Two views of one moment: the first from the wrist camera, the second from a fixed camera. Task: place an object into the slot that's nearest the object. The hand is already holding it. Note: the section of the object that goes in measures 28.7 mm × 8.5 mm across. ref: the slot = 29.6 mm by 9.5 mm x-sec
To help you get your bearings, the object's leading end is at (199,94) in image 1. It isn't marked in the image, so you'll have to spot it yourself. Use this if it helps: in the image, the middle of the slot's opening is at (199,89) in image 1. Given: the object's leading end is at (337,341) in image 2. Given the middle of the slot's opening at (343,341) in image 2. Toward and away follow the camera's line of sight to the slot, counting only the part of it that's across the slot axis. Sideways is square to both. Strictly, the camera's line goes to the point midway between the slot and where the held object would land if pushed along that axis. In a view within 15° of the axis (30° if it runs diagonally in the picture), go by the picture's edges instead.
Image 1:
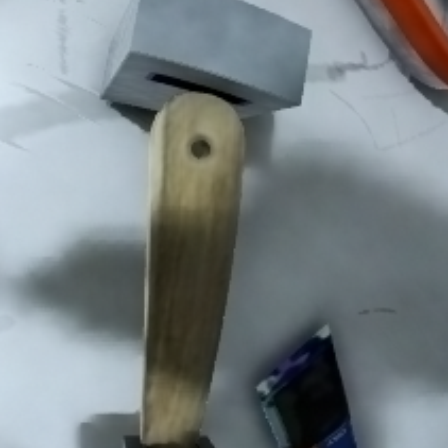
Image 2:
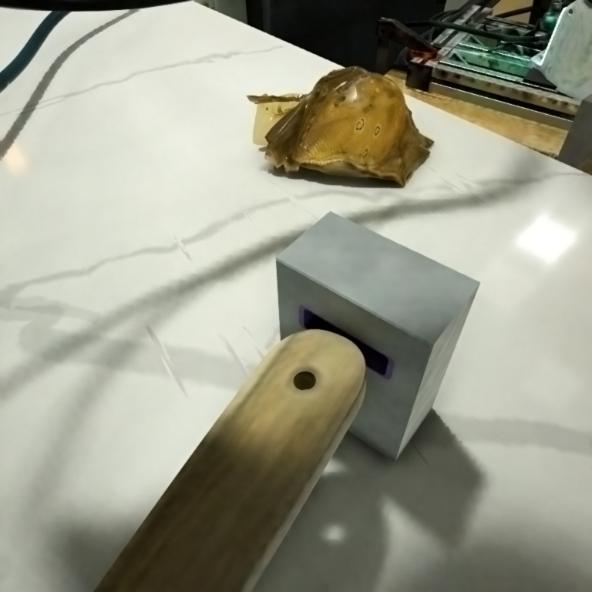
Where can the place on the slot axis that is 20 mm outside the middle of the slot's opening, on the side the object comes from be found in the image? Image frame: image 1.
(188,146)
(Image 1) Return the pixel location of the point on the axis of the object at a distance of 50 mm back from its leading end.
(190,246)
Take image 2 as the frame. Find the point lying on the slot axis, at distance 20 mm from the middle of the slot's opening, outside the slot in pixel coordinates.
(301,388)
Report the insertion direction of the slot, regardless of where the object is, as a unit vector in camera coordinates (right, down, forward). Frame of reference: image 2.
[0.62, -0.59, 0.52]
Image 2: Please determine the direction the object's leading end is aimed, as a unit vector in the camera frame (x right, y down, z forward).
[0.51, -0.65, 0.57]
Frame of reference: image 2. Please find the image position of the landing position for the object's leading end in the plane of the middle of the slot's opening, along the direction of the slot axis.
(342,335)
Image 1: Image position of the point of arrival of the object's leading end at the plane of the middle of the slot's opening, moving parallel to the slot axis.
(200,87)
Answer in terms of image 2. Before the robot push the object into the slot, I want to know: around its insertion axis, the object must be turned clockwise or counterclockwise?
Clockwise
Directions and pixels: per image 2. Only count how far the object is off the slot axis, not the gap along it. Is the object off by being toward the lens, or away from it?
Toward the lens, 2.2 mm.
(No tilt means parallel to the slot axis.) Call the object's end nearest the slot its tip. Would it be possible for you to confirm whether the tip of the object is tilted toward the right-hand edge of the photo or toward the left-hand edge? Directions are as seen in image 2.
It is tilted toward the left-hand edge.
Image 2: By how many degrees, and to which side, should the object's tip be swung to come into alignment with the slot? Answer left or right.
8 degrees, right
